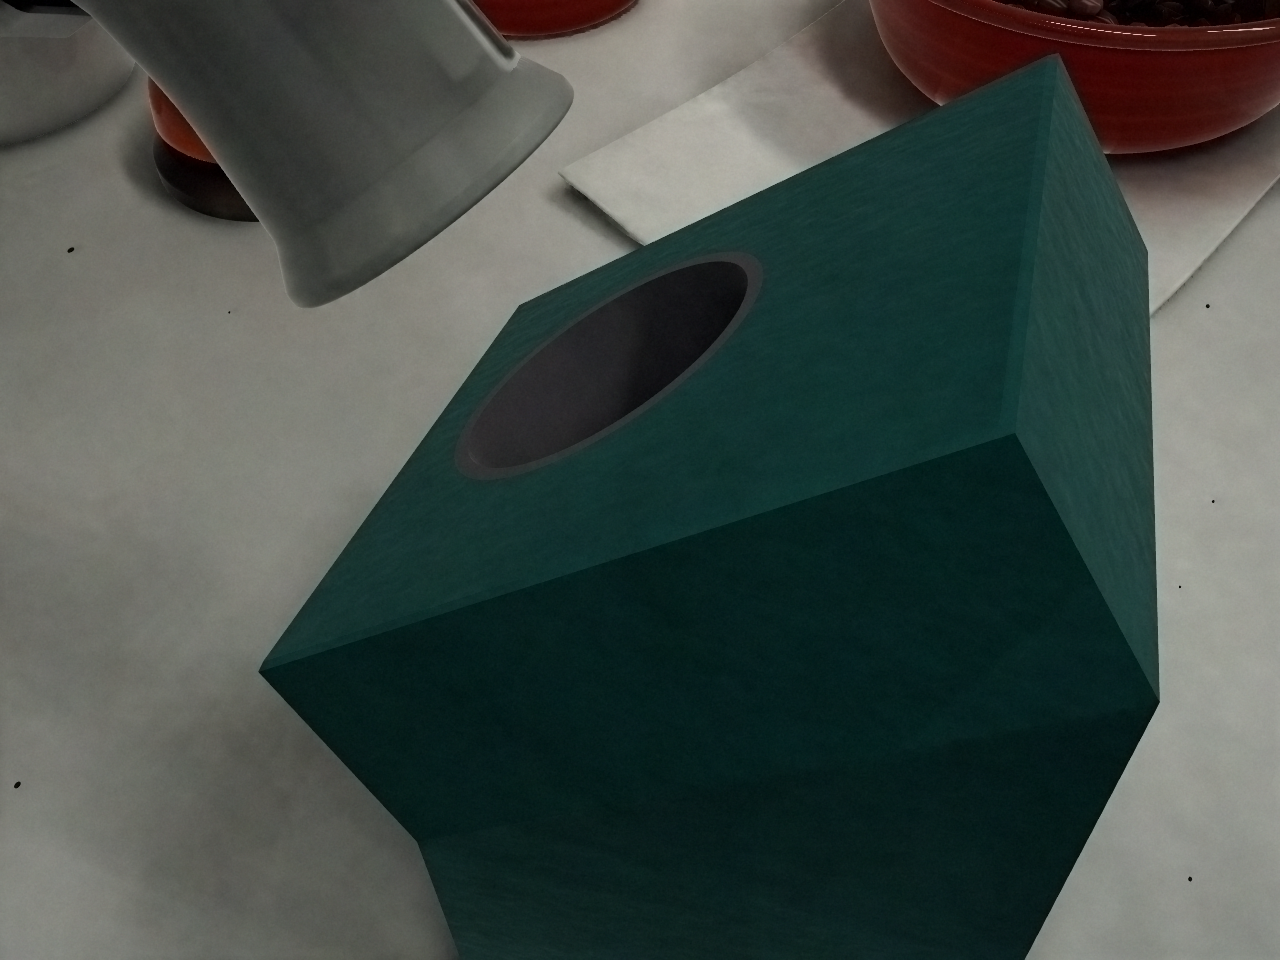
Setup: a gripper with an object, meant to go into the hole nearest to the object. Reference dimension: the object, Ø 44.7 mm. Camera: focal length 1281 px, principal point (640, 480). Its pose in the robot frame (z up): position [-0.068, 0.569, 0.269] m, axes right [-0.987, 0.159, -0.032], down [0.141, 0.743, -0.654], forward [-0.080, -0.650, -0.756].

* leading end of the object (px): (435, 199)
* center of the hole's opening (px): (603, 360)
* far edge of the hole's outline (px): (575, 323)
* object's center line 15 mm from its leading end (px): (359, 101)
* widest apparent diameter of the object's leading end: 350 px
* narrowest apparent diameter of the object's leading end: 55 px
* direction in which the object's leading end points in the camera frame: [0.57, 0.72, 0.40]
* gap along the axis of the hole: 31.2 mm
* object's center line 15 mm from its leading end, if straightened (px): (364, 97)
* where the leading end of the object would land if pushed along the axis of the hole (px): (569, 389)
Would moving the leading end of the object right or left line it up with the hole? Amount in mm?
6.2 mm right
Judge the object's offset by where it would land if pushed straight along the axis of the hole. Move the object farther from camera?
Yes
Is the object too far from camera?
No
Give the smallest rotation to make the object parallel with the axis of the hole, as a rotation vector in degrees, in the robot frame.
[1, -2, -1]
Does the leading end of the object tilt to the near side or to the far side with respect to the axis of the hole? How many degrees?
0°
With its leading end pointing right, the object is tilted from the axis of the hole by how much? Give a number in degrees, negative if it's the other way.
3
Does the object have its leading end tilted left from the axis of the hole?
no
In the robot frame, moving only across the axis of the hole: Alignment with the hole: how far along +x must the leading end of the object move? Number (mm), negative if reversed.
-5.3
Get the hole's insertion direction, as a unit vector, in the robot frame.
[-0.45, 0.38, -0.81]
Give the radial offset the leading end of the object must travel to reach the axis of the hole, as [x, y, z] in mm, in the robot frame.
[-5.3, -3.6, 1.2]
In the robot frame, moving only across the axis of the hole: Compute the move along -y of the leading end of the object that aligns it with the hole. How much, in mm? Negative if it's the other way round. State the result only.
3.6
